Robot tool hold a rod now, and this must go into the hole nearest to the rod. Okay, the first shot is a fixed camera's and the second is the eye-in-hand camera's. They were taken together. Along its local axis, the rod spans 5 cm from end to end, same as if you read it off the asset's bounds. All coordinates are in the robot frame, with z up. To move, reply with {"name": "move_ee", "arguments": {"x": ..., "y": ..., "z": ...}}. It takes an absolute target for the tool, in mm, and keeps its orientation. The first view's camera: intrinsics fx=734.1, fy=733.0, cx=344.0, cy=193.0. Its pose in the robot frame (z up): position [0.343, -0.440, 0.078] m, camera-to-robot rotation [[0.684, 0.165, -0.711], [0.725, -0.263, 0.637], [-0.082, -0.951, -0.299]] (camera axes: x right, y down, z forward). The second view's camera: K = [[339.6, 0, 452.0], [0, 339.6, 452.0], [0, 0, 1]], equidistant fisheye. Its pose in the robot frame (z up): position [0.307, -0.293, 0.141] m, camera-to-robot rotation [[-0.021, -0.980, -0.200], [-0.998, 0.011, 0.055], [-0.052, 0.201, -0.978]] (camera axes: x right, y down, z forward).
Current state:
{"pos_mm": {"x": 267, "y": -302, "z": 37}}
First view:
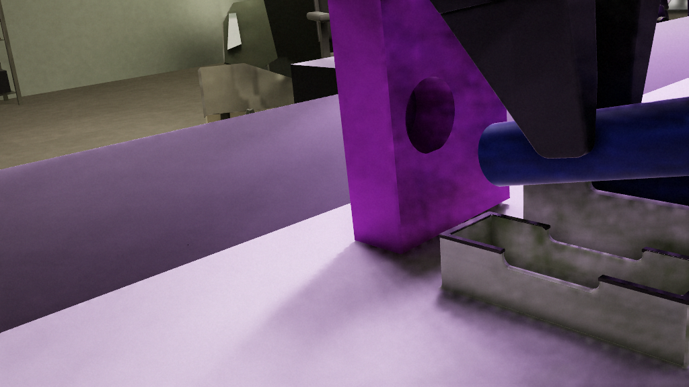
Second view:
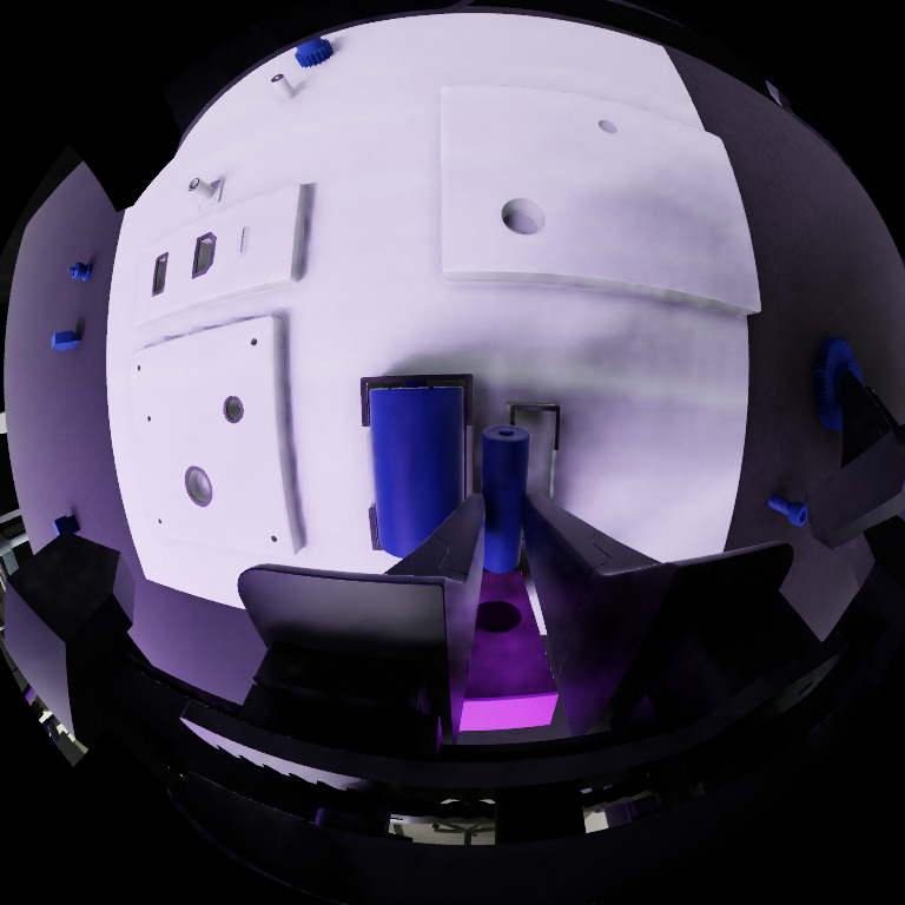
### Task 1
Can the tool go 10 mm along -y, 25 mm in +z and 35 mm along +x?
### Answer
{"name": "move_ee", "arguments": {"x": 302, "y": -312, "z": 62}}

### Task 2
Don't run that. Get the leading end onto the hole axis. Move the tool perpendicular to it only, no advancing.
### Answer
{"name": "move_ee", "arguments": {"x": 267, "y": -301, "z": 44}}
